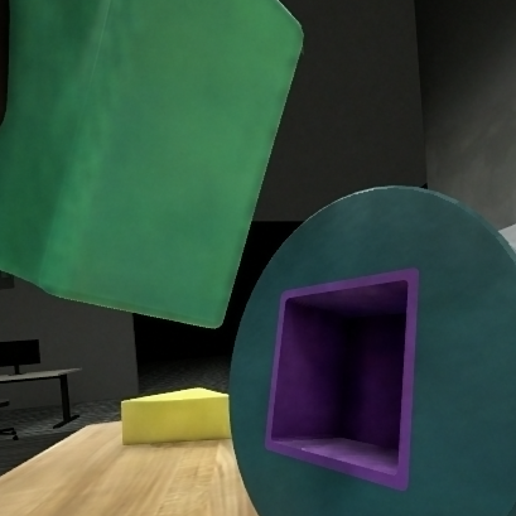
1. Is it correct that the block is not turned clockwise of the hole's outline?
No

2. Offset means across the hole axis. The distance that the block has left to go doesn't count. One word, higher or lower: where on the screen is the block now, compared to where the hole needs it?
higher

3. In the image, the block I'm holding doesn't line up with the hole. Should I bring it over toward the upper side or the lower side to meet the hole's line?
lower
